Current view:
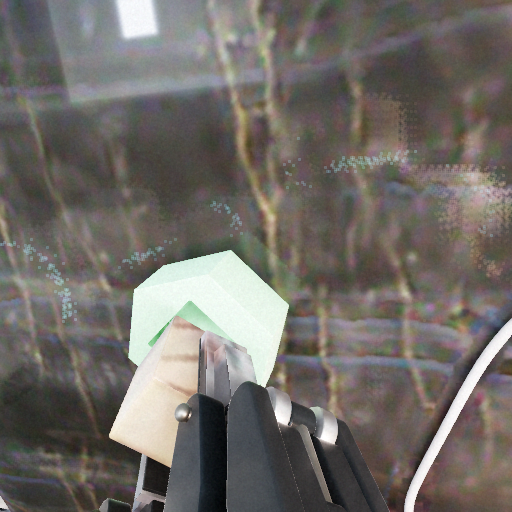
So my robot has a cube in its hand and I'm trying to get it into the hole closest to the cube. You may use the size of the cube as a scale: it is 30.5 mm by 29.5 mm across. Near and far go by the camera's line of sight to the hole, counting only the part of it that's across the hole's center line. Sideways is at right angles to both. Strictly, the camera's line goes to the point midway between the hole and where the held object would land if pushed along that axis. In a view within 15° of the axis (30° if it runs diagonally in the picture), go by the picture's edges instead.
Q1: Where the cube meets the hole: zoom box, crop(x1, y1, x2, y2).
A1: crop(40, 200, 330, 490)
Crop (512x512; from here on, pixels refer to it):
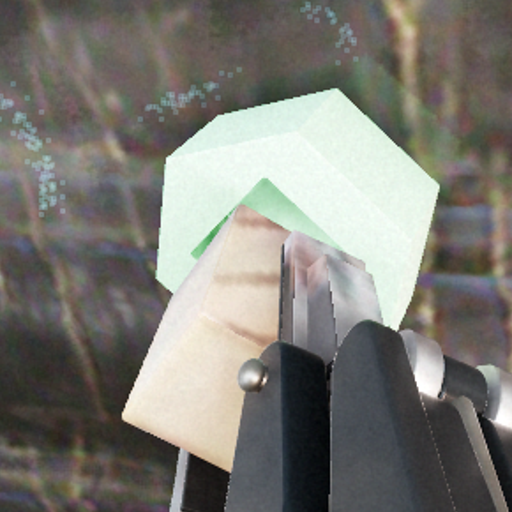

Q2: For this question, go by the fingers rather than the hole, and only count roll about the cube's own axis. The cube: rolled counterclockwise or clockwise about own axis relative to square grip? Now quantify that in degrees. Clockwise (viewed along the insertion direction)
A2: 0°

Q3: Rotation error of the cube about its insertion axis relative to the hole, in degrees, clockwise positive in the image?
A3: -6

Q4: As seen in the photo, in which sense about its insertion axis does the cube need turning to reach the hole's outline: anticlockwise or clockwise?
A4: clockwise

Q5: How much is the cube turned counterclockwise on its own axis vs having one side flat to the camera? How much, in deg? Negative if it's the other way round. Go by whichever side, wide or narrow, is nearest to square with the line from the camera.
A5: -19

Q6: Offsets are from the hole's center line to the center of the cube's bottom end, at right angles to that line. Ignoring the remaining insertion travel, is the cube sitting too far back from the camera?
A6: No.

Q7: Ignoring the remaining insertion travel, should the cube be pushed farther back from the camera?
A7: Yes.

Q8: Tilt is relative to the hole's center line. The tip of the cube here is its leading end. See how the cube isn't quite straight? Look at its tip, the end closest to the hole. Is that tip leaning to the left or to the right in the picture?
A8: Left

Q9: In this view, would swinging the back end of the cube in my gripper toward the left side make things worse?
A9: No
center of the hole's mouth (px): (274, 261)
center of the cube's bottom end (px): (265, 283)
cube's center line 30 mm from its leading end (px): (236, 389)
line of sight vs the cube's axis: 40°
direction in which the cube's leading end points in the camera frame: [0.05, -0.44, 0.90]
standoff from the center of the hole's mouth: 22.9 mm
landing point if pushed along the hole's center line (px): (304, 229)
